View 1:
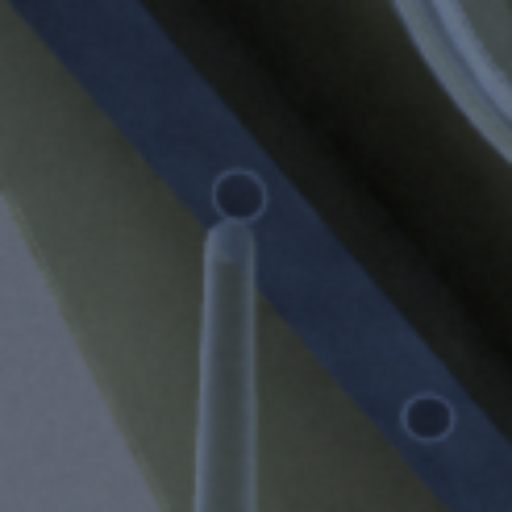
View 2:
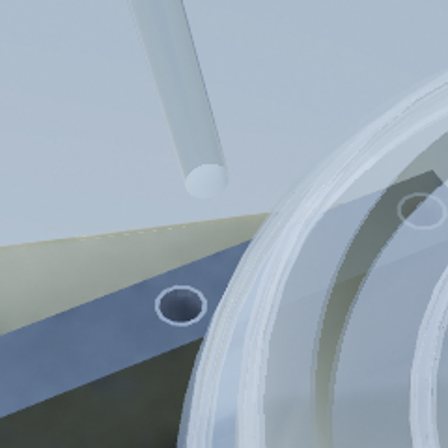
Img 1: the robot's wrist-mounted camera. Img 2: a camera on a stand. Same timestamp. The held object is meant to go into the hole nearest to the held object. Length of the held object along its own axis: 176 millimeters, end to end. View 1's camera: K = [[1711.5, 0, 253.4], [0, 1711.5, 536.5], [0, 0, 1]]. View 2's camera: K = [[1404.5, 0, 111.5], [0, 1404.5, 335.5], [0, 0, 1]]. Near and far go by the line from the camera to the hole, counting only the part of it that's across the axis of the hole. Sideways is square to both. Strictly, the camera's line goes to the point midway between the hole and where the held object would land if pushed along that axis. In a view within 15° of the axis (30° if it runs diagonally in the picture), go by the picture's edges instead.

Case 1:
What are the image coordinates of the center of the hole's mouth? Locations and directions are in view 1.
(239, 196)
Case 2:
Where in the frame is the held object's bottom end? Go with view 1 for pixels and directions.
(230, 241)
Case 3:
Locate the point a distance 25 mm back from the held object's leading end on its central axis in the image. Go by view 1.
(228, 350)
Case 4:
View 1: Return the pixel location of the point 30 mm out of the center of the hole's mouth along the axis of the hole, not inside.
(206, 269)
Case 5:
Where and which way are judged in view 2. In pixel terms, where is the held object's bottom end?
(207, 180)
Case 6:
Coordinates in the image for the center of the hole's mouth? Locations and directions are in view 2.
(180, 305)
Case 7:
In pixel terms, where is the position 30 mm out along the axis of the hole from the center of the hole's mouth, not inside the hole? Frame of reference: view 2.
(180, 168)
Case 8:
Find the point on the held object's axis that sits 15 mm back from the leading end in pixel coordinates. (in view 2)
(185, 106)
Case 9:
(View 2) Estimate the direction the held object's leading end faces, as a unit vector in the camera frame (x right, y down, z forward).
[0.23, 0.53, 0.82]
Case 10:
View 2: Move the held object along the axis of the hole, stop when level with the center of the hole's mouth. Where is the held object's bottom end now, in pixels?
(204, 327)
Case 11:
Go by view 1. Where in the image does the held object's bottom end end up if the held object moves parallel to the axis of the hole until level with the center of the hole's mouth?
(263, 165)
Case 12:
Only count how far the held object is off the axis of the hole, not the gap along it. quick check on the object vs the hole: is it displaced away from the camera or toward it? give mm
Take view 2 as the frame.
toward the camera, 4.3 mm
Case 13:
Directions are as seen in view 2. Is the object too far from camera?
No
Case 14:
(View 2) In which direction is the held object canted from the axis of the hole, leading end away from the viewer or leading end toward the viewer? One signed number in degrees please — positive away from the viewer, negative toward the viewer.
5
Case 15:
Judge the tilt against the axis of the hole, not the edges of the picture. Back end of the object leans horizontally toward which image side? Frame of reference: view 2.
Left
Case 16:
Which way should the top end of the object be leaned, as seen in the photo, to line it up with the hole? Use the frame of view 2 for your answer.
Right
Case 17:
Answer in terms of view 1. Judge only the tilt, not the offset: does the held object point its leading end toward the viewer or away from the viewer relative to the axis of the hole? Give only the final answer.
toward
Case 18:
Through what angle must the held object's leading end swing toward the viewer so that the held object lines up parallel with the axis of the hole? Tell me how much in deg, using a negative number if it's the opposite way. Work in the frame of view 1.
-6
